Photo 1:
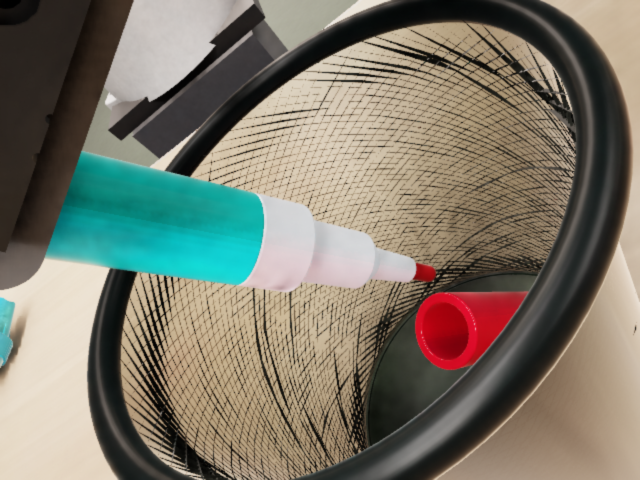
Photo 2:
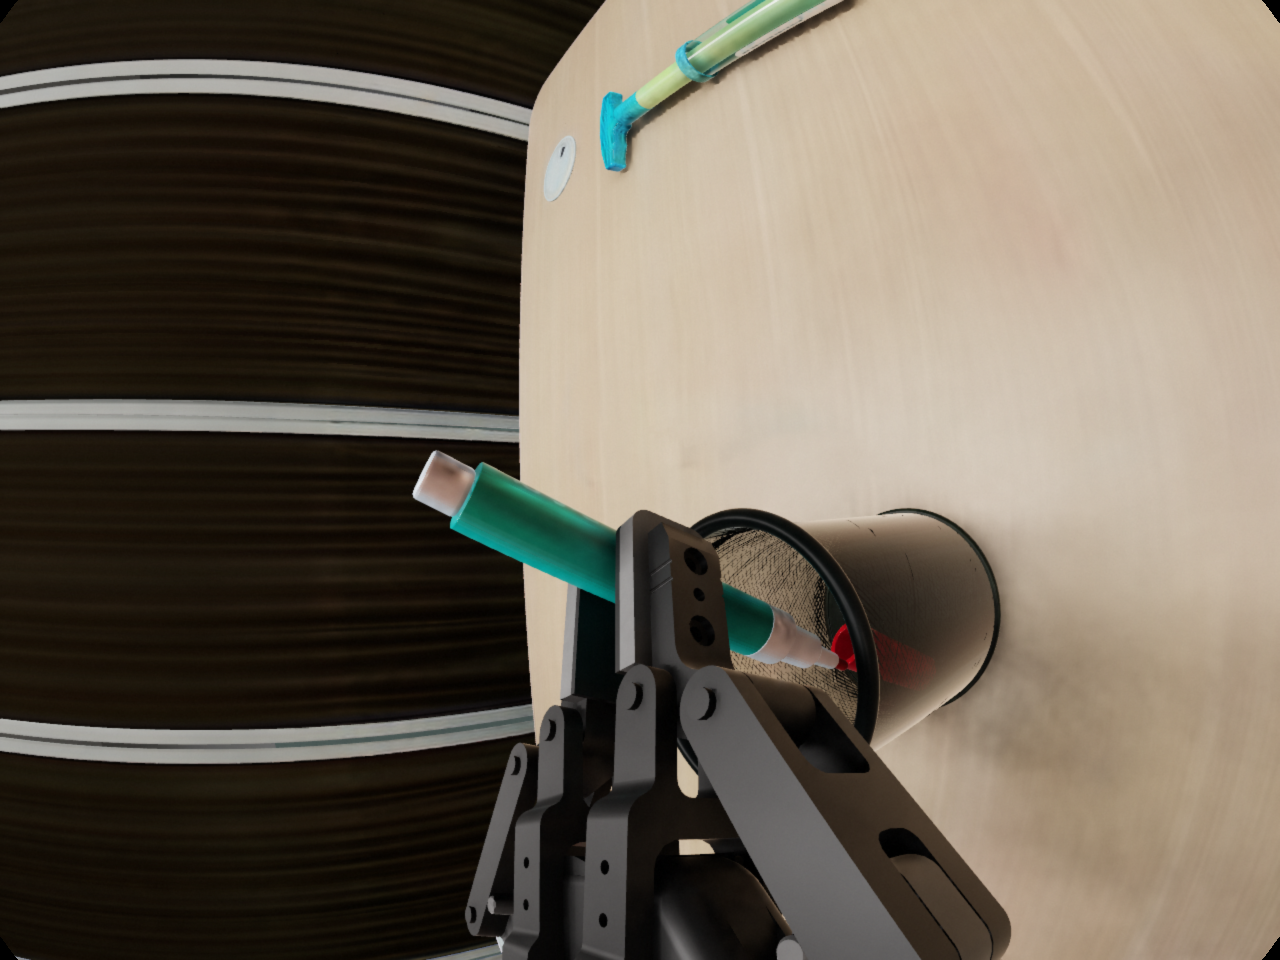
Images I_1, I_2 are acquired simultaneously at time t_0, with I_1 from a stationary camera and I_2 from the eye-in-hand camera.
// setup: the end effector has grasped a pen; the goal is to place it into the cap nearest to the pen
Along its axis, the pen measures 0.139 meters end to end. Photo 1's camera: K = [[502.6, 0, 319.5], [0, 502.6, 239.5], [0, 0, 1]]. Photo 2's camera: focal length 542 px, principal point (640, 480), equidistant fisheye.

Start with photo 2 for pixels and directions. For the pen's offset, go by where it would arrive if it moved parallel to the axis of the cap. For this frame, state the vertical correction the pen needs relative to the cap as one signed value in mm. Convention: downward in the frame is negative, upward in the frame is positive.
+7 mm
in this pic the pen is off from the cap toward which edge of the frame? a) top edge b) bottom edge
b
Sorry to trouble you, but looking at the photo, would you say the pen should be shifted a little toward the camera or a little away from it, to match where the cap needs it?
away
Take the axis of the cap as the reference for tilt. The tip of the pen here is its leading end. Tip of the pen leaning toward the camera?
No
